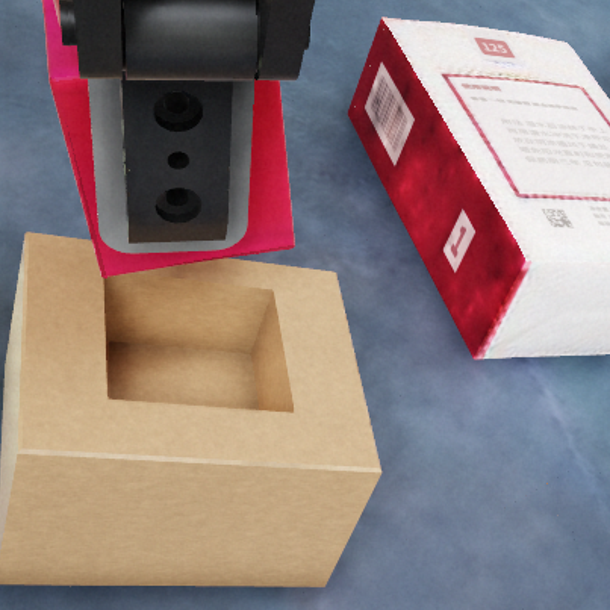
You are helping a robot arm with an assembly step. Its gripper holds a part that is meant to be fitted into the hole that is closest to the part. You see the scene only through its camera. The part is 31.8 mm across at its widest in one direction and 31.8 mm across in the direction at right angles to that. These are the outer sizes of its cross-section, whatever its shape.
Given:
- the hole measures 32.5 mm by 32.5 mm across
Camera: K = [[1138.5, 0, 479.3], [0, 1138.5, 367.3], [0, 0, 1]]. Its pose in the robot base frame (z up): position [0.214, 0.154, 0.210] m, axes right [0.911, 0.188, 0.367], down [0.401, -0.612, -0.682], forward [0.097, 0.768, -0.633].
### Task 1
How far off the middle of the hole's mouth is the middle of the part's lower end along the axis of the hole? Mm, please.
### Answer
22.6 mm
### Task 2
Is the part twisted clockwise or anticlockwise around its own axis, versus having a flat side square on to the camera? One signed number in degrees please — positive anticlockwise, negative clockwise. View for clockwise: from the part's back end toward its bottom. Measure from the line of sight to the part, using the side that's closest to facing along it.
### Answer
1
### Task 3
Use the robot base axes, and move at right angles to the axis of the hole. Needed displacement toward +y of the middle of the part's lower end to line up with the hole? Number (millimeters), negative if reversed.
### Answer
-6.8
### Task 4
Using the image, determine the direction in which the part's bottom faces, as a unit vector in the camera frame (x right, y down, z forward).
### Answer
[-0.05, 0.67, 0.74]
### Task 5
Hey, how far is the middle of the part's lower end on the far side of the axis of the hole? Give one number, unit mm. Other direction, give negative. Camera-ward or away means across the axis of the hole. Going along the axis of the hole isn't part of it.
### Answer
8.7
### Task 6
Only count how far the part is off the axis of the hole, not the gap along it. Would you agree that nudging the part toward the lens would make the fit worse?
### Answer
No
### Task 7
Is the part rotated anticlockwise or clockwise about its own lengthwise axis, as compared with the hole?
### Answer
Anticlockwise
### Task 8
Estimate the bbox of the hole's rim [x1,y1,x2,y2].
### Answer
[103, 269, 294, 412]
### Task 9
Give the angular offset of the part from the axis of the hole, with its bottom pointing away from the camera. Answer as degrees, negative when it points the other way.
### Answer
5
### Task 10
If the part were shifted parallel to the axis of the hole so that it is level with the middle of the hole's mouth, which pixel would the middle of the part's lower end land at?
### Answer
(163,297)
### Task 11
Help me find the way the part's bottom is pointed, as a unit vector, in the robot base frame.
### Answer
[0.30, 0.15, -0.94]
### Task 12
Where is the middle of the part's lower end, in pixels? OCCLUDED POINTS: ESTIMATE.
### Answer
(188,204)
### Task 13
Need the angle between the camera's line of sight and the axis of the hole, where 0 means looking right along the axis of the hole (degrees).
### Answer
47
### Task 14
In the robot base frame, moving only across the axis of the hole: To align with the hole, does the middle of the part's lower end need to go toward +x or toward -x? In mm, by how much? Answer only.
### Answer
9.5 mm +x
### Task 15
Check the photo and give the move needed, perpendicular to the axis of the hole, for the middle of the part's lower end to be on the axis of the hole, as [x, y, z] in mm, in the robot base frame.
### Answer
[9.5, -6.8, 0.0]
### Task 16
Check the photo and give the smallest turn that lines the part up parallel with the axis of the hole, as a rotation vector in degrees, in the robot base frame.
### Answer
[-8, 17, 0]
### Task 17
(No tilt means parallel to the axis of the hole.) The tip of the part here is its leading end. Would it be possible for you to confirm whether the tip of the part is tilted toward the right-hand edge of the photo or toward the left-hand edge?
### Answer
It is tilted toward the right-hand edge.
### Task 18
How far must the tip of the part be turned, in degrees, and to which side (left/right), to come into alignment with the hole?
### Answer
19 degrees, left
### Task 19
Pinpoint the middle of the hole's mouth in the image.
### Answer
(197,339)
